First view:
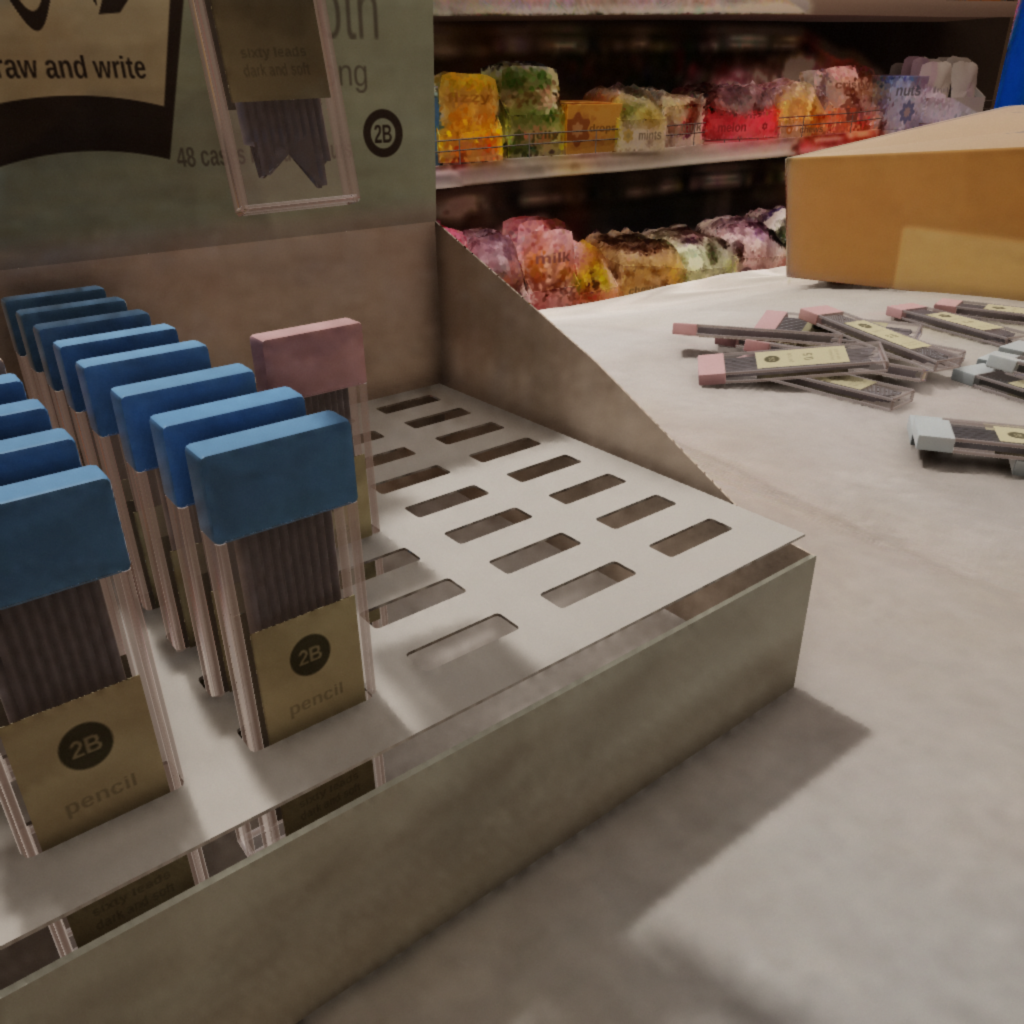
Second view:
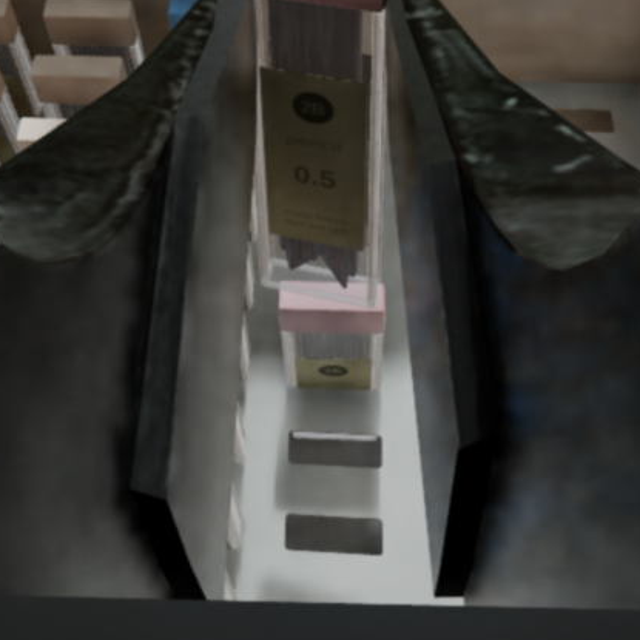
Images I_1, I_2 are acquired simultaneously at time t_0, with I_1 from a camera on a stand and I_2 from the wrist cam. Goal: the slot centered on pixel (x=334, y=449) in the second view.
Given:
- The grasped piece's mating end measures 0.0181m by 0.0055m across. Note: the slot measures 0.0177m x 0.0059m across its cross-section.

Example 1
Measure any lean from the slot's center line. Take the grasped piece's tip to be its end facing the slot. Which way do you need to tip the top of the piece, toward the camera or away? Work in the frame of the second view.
toward

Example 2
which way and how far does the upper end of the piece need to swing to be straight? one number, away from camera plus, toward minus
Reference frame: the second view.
-12°

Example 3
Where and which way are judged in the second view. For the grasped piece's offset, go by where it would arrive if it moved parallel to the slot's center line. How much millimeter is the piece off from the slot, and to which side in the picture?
2 mm to the left

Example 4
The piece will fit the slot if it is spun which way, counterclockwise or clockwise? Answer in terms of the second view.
counterclockwise

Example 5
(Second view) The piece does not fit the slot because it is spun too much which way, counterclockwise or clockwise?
clockwise

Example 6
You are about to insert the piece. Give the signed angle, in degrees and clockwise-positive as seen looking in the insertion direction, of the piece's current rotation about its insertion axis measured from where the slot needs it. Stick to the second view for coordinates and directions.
+10°

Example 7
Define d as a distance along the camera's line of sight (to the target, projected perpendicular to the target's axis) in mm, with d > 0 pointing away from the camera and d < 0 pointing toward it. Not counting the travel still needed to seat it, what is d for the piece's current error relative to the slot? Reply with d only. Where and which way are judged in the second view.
8

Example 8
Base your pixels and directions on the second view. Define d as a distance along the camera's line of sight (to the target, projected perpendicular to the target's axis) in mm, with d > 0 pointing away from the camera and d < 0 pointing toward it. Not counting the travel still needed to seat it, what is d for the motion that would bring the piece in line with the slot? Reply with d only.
-8

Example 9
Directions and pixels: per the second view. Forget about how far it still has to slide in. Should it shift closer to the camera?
Yes
